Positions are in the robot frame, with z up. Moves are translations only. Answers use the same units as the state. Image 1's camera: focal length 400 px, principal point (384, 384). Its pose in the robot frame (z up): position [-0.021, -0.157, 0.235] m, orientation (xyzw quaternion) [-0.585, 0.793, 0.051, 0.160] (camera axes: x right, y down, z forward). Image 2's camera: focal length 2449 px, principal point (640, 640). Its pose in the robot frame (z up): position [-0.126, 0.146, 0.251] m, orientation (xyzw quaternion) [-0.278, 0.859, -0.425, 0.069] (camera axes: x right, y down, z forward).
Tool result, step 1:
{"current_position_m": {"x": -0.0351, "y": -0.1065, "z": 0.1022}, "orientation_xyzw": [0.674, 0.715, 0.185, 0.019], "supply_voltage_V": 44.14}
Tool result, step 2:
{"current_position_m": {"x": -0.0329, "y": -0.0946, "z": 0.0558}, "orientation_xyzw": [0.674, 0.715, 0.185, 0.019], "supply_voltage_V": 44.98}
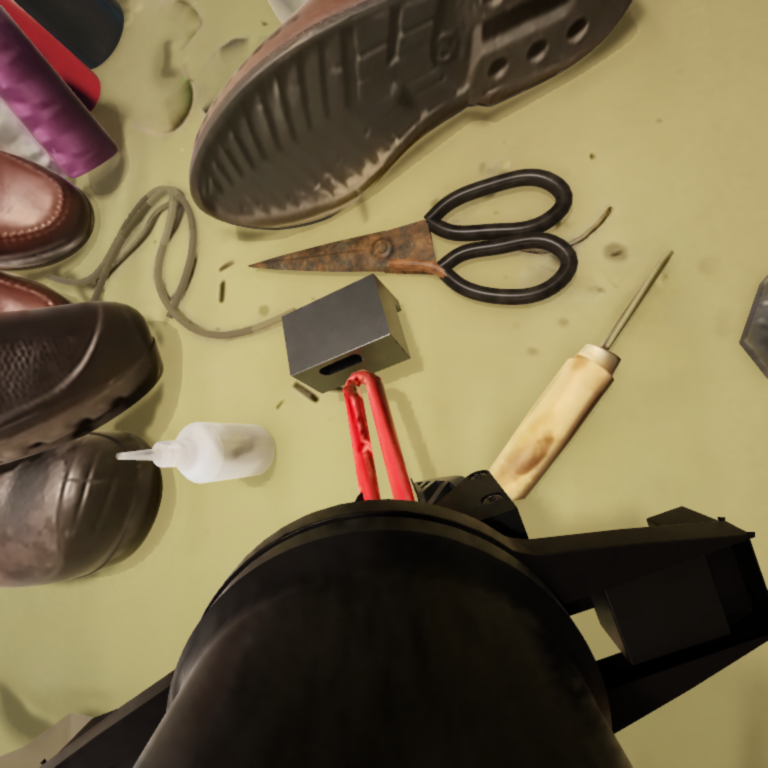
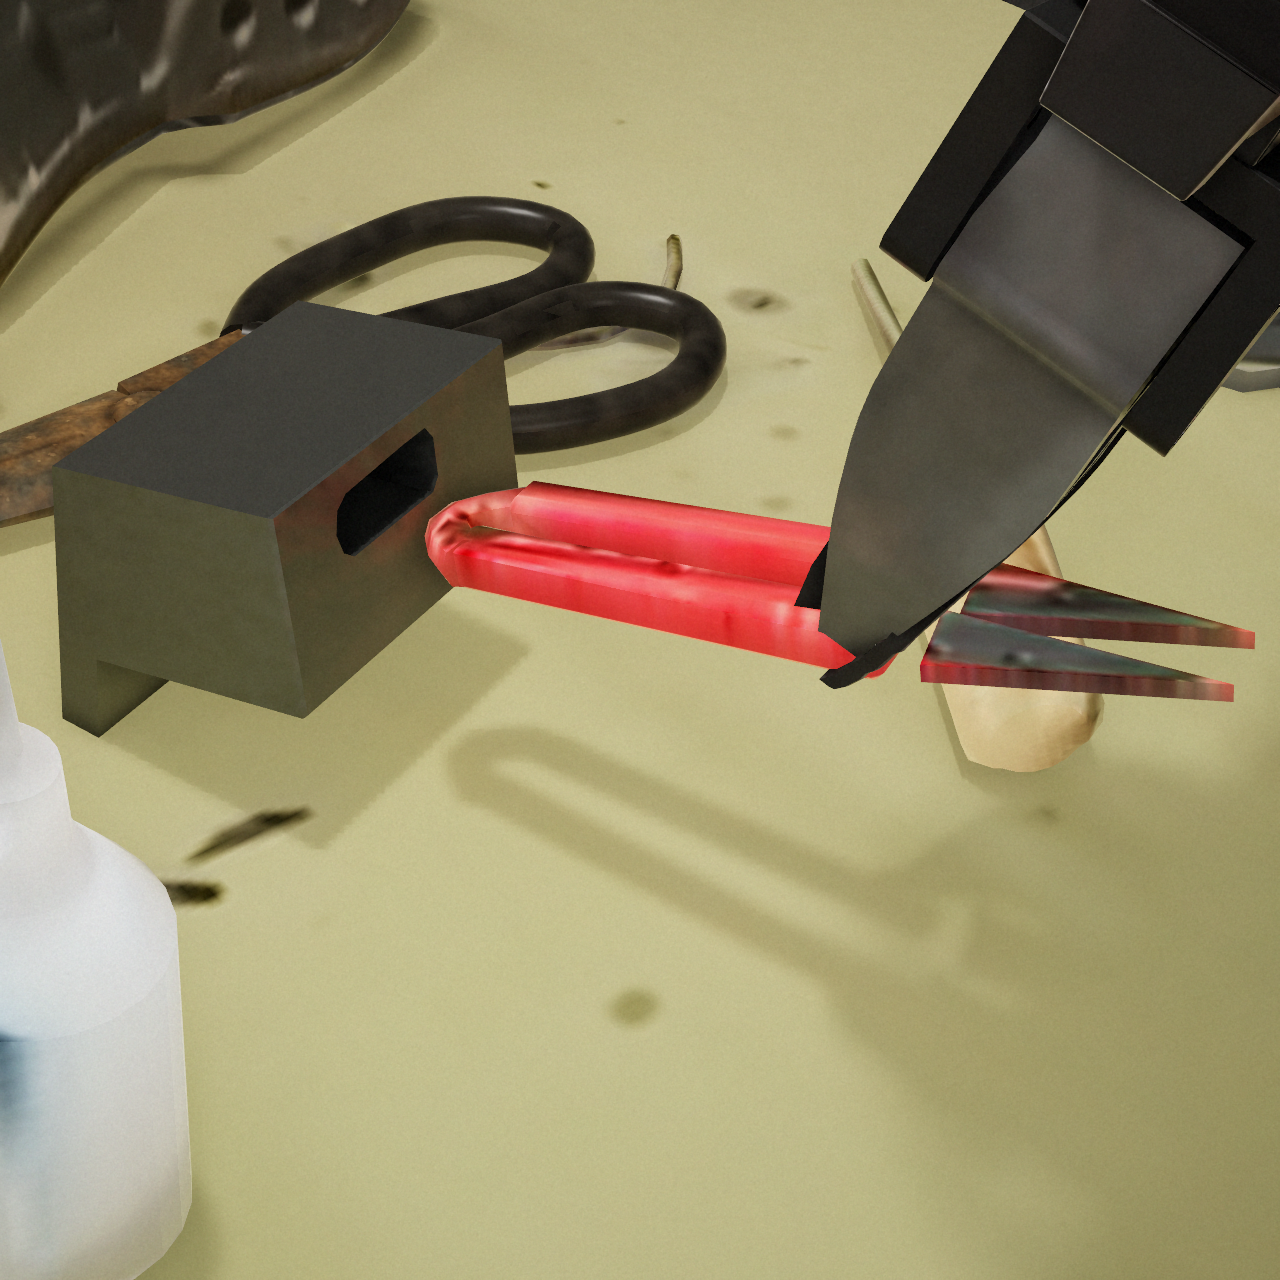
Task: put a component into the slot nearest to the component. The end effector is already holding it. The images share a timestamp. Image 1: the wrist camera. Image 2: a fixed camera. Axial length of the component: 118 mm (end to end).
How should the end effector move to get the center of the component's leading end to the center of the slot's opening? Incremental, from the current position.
{"x": 0.0046, "y": 0.0063, "z": 0.0070}
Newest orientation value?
[0.674, 0.715, 0.185, 0.019]
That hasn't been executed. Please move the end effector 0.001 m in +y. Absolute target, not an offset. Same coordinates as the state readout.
{"x": -0.0329, "y": -0.0936, "z": 0.0558}
